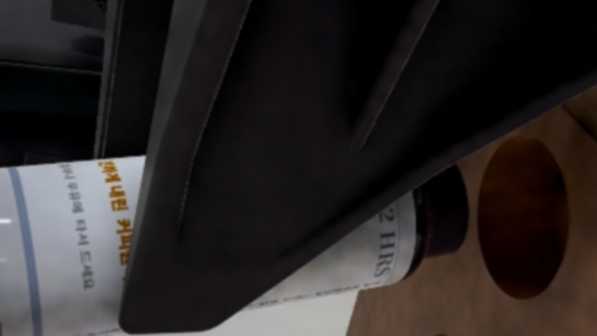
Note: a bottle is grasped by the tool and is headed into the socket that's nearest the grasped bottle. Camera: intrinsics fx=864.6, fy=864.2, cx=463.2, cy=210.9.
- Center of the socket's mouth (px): (519, 217)
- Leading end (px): (441, 202)
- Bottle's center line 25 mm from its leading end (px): (299, 221)
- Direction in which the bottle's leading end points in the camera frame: [0.85, -0.12, 0.51]
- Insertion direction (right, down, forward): [0.87, 0.00, 0.50]
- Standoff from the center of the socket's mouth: 11 mm
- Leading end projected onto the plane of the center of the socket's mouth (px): (499, 202)
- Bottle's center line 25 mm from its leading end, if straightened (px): (297, 201)
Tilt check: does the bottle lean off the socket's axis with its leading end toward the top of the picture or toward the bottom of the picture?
Up
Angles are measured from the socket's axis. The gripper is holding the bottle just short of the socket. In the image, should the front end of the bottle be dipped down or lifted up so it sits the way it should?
down
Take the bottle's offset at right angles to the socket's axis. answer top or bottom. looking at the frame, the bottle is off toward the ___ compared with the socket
top
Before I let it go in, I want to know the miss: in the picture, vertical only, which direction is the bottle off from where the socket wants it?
Up
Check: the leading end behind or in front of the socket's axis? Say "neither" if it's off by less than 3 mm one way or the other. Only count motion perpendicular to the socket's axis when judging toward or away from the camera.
Behind
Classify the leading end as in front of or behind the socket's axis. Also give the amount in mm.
6 mm behind
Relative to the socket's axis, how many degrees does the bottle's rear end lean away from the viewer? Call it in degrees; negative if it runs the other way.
-1
